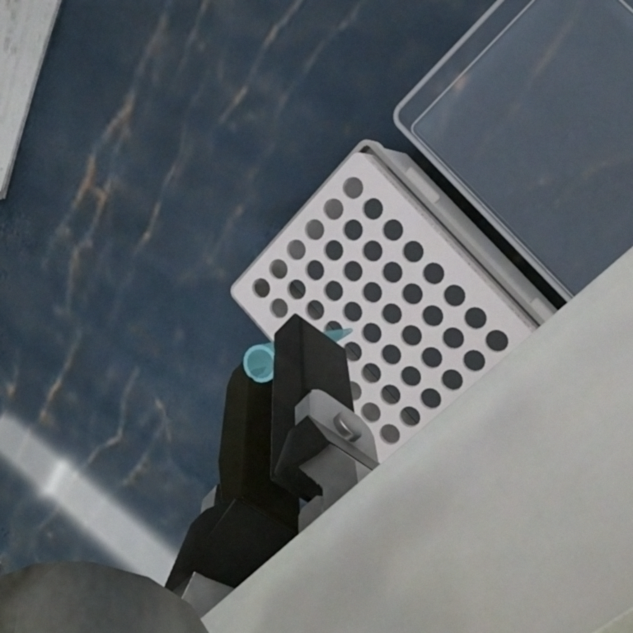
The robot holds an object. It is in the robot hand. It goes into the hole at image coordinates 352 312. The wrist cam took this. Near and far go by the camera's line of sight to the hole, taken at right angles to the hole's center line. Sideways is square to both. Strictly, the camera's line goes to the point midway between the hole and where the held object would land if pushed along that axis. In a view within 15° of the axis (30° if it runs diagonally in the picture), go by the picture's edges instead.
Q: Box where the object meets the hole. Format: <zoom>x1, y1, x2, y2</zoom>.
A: <zoom>310, 280, 420, 390</zoom>
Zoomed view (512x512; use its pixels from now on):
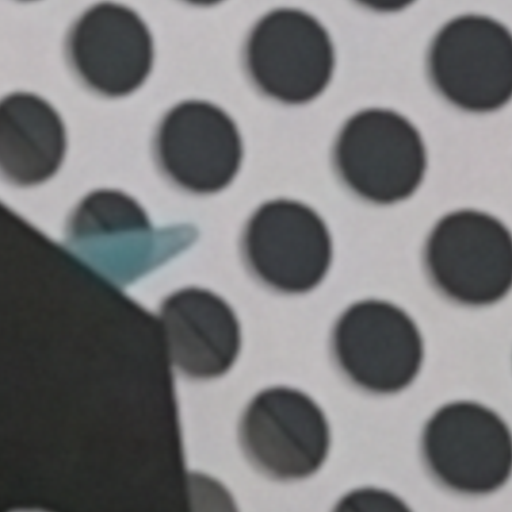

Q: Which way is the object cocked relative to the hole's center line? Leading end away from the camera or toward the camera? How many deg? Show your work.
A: If it were straight, the object would be seen about 22° from end-on
It's seen about 20° from end-on
Its tail end leans 22 - 20 = 2° toward the camera, so its leading end points away from the camera
Answer: away, 2°

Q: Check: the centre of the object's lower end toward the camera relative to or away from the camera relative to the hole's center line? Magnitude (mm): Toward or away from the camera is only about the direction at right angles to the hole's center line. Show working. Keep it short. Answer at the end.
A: Leading end at x=190, y=234, hole at x=195, y=148
Gap along the axis ≈ 19.7 mm
Pushed straight in, it lands at x=276, y=193
Its miss has a component of 56.3 px toward the camera
Scale that way ≈ 11.89 px/mm
Offset = 56.3 / 11.89 = 4.7 mm
Answer: toward, 4.7 mm
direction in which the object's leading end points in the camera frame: [0.37, -0.10, 0.92]
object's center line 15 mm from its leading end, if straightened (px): x=115, y=269
